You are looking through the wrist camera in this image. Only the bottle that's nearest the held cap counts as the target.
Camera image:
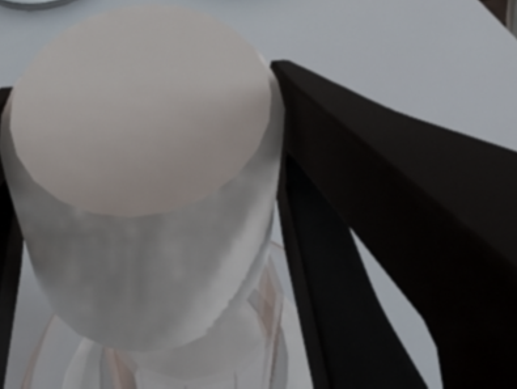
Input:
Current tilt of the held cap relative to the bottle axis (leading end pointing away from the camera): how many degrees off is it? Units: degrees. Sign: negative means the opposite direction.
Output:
1
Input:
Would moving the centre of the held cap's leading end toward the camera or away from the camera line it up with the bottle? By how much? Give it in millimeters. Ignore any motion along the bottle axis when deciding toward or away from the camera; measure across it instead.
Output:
0 mm
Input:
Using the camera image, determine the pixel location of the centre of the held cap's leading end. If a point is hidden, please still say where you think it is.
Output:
x=151, y=224
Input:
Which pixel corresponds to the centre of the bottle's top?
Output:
x=188, y=291
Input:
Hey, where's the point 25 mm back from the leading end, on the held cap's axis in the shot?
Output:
x=142, y=119
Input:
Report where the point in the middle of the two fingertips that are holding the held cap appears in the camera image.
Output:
x=147, y=112
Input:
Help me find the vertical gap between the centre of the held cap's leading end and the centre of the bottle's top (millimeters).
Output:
23 mm
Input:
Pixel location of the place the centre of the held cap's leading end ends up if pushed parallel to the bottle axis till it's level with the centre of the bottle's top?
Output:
x=160, y=296
